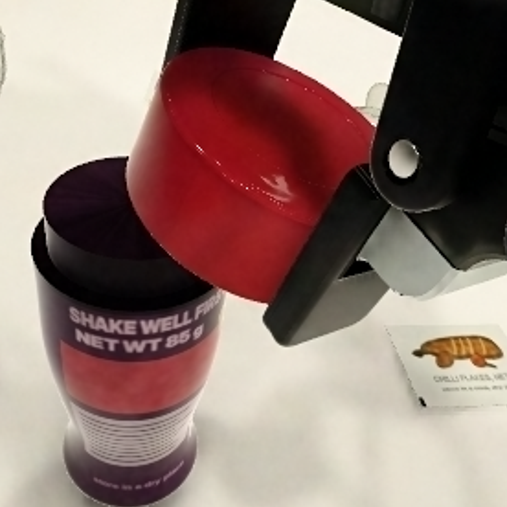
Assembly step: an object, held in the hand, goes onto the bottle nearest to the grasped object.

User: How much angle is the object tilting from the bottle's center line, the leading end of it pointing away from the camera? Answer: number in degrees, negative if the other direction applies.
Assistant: 5

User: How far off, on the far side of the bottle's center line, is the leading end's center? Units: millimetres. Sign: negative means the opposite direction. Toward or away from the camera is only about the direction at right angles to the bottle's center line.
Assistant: -17

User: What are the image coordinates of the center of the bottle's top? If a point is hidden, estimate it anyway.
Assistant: (135, 202)

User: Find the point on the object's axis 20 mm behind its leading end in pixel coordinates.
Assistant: (293, 127)

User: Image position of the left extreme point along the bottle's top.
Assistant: (44, 193)

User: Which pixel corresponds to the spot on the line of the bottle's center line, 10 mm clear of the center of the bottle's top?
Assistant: (136, 165)

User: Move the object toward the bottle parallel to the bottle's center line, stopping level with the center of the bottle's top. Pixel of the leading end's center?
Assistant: (236, 257)
